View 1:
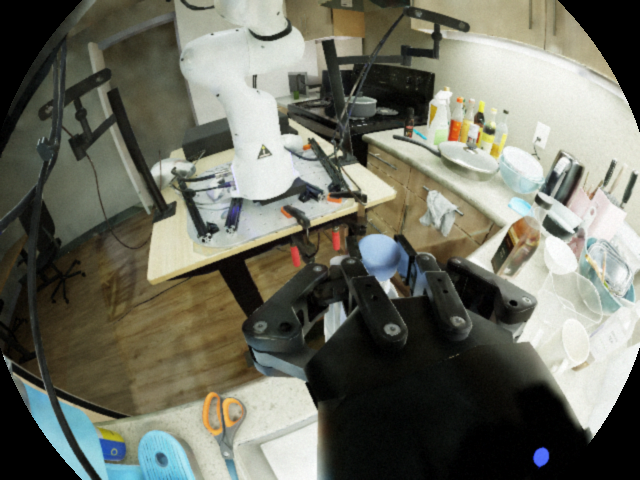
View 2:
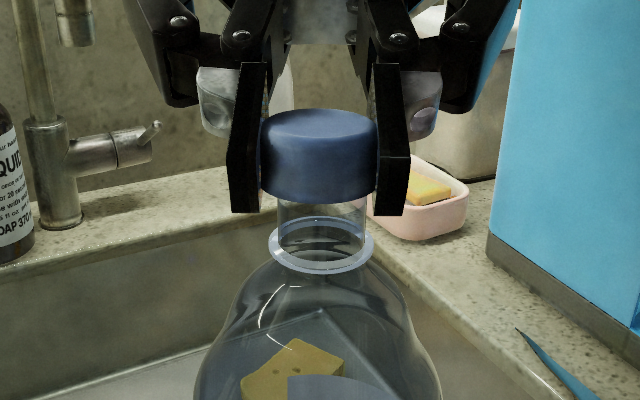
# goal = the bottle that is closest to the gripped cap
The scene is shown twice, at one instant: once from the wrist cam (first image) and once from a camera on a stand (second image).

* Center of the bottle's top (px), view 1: [371, 282]
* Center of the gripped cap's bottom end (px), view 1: [376, 263]
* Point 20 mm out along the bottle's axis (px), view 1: [375, 266]
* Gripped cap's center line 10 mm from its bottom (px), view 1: [377, 254]
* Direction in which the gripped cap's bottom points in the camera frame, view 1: [0.06, 0.66, 0.75]
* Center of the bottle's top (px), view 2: [321, 238]
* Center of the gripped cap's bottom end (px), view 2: [318, 180]
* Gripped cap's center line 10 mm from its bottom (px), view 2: [318, 144]
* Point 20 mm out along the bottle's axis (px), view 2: [322, 173]
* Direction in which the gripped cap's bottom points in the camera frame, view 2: [-0.02, 0.92, 0.39]
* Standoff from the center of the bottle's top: 19 mm
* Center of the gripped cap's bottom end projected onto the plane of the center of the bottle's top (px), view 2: [316, 244]
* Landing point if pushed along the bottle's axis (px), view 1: [372, 278]

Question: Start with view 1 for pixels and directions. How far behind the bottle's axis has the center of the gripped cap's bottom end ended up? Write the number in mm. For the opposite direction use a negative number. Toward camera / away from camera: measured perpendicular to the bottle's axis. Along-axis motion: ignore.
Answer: 3

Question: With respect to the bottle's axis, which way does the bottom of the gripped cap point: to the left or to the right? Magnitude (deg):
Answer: 1° left

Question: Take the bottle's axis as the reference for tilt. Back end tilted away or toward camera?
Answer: toward

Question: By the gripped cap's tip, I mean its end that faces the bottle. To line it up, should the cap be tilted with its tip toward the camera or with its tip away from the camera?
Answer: Tilt it 4° with its tip toward the camera.
